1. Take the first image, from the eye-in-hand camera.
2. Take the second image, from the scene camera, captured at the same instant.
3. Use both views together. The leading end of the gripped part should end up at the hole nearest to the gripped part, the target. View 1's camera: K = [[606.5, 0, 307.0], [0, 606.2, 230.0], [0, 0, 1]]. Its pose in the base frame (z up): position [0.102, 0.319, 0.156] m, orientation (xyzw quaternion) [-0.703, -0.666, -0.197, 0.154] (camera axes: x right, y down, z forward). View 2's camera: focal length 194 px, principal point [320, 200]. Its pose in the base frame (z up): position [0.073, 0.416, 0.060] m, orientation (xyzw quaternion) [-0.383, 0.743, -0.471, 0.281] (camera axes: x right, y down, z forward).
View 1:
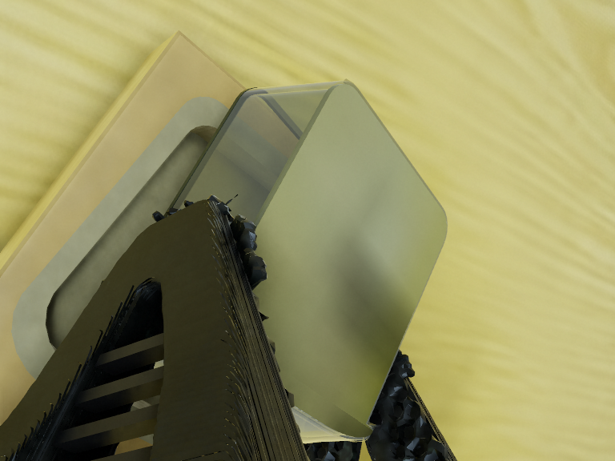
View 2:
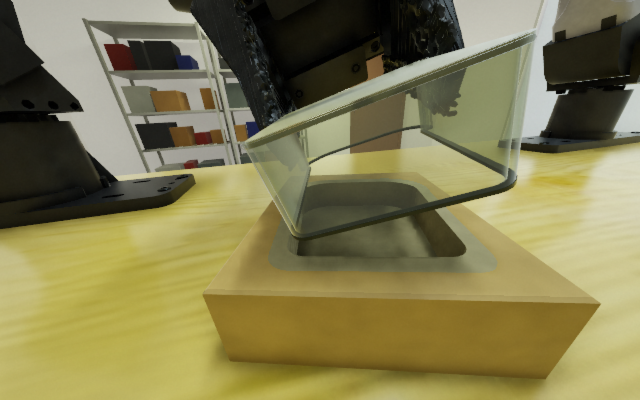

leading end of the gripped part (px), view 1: [254, 268]
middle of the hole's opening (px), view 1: [212, 288]
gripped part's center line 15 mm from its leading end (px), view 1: [307, 280]
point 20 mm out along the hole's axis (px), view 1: [247, 301]
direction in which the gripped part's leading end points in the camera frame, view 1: [-0.72, -0.10, 0.69]
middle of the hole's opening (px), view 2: [361, 206]
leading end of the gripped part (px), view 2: [369, 166]
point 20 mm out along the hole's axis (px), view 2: [363, 156]
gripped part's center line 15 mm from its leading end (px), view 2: [358, 121]
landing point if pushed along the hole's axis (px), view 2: [367, 213]
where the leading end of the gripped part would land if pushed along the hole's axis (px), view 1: [222, 260]
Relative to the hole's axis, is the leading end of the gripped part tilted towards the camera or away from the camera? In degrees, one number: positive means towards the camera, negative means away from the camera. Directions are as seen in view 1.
+18
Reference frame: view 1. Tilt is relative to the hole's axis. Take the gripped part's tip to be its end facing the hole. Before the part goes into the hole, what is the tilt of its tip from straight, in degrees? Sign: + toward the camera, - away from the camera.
+18°
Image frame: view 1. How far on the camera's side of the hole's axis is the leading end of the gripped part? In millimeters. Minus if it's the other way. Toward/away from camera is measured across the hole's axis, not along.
-0.3
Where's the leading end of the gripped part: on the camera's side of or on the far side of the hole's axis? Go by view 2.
camera's side
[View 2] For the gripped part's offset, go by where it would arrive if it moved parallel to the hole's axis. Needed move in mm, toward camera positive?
-6.1 mm
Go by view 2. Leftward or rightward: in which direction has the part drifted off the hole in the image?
Rightward
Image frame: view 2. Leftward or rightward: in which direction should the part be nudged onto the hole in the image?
Leftward
